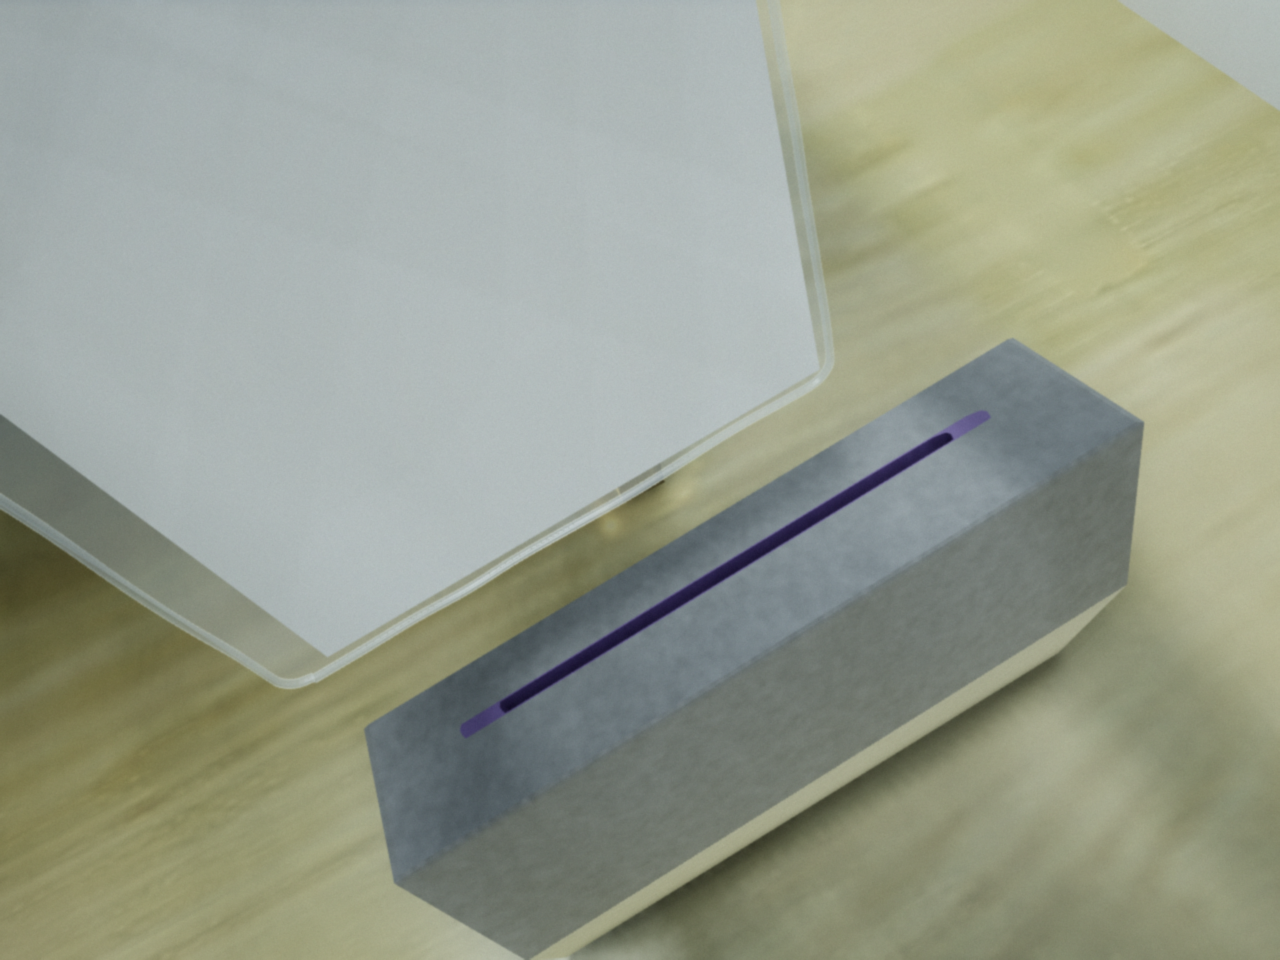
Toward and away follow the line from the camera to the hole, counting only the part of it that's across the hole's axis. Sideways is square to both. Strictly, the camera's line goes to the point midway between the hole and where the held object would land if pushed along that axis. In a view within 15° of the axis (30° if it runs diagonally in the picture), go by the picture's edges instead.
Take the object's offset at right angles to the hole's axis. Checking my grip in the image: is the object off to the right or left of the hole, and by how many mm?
Left, 16 mm
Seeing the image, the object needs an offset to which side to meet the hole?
The right
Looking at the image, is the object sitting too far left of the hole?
Yes
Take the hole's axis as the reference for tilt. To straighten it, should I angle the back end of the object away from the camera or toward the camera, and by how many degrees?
Away from the camera, 6 degrees
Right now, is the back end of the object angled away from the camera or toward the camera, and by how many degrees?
Toward the camera, 6 degrees
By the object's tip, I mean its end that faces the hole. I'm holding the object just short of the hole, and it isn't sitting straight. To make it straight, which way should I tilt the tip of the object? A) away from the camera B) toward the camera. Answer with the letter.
B
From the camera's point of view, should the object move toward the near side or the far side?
Toward the far side.
